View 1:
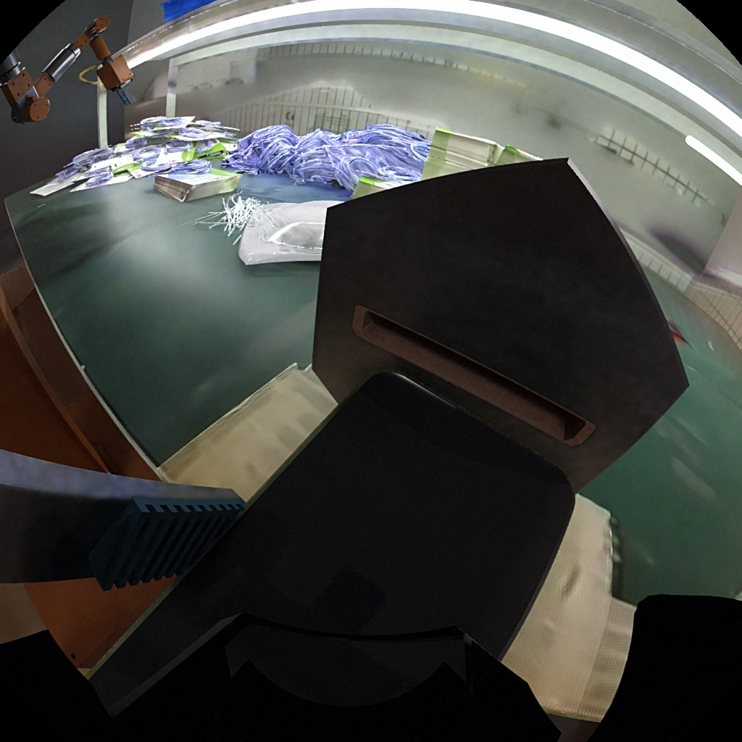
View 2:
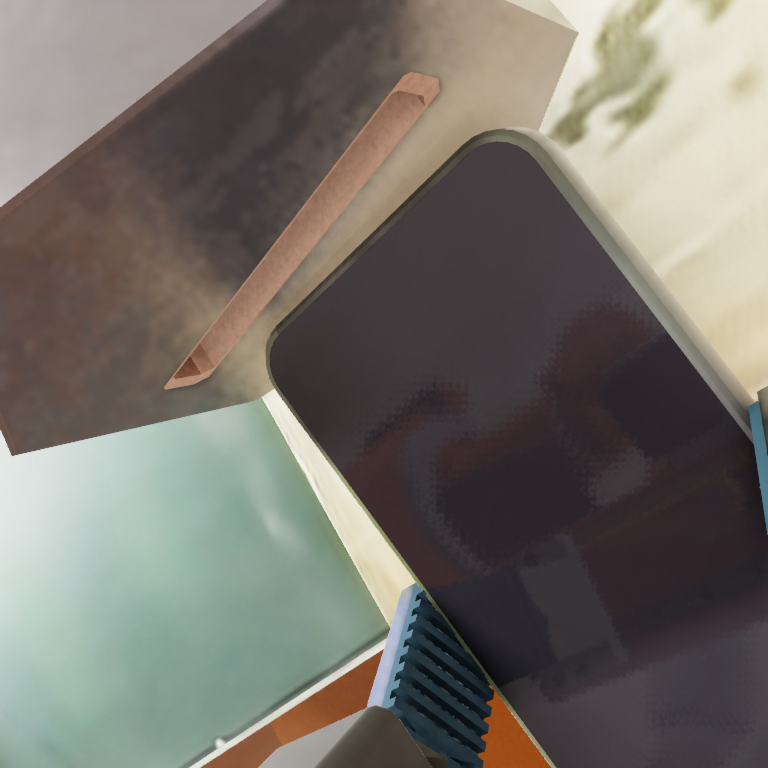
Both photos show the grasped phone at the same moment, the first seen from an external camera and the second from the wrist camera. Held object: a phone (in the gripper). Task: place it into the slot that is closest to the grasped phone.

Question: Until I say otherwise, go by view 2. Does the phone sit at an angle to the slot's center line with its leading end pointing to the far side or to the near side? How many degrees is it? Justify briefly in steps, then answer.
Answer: If it were straight, the phone would be seen about 67° from end-on
It's seen about 79° from end-on
Its rear end leans 79 - 67 = 12° to the far side, so its leading end points to the near side
So: Near side, 12°
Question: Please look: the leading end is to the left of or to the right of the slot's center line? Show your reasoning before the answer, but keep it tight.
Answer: Leading end at (370, 240), slot at (288, 253)
Gap along the axis ≈ 5.8 mm
Pushed straight in, it lands at (354, 218)
Its miss has a component of 74.2 px right
Scale that way ≈ 5.04 px/mm
Offset = 74.2 / 5.04 = 14.7 mm
So: Right
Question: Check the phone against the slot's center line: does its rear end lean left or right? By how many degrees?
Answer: Right, 1°
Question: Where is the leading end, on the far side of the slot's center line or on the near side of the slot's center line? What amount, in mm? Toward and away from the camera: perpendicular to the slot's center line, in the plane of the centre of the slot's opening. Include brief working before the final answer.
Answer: View 2: leading end at (370, 240), slot at (288, 253)
View 1: leading end at (480, 426), slot at (472, 377)
Let g be the gap along the axis, d the offset away from view 2's camera, and s the offset to the right in view 2
s ≈ 14.7 mm
In view 2 it looks 7.1 mm out along the axis: 0.9 g + 0.44 d - 0.02 s = 7.1
In view 1 it looks 9.2 mm across the axis (right is positive): -0.57 d + 0.82 s = 9.2
Solving: g = 5.8 mm, d = 5.0 mm
So: Far side, 5.0 mm
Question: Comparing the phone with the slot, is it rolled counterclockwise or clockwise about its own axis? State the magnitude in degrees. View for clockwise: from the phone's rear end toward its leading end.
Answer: Counterclockwise, 1°
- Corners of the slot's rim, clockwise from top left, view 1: (365, 309), (587, 422), (568, 443), (360, 336)
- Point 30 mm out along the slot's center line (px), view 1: (440, 444)
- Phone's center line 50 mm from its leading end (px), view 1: (394, 559)
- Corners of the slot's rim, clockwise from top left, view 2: (394, 89), (432, 97), (210, 372), (171, 379)
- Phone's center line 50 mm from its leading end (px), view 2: (521, 443)
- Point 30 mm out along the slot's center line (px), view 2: (371, 374)
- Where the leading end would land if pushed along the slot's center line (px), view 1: (484, 414)
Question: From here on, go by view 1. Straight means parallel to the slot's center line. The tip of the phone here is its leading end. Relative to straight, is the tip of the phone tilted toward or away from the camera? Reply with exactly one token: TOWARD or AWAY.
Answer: TOWARD
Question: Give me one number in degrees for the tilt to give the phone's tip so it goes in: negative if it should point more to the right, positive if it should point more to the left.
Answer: +7°
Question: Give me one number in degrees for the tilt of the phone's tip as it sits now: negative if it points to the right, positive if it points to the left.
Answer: -7°
